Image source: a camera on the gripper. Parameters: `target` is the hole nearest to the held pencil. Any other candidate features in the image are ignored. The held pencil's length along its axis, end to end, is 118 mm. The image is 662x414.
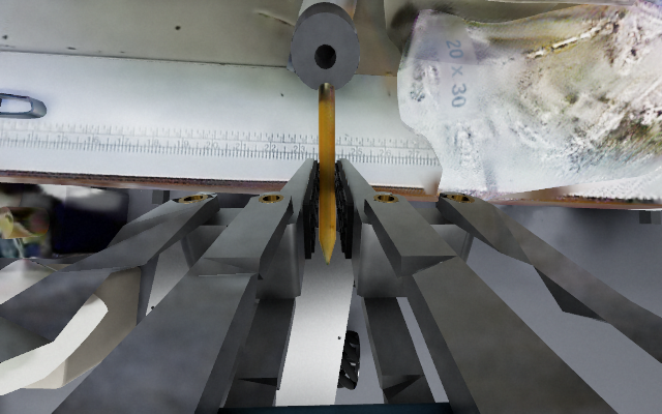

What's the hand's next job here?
Swing the held pencil's rear end 25 degrees toward the viewer, pivoting on its leading end. Shift the held pencil 9.1 mm toward the viewer. Then slide it straight in.
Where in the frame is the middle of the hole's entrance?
(325, 57)
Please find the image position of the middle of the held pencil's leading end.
(326, 87)
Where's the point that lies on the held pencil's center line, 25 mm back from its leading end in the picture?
(326, 121)
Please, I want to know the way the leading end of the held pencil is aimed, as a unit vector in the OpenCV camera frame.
[-0.01, -0.99, 0.15]
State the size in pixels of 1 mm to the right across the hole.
1.4
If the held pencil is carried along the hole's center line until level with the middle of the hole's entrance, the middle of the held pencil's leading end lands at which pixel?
(326, 71)
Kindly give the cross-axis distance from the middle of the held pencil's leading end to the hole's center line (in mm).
9.1
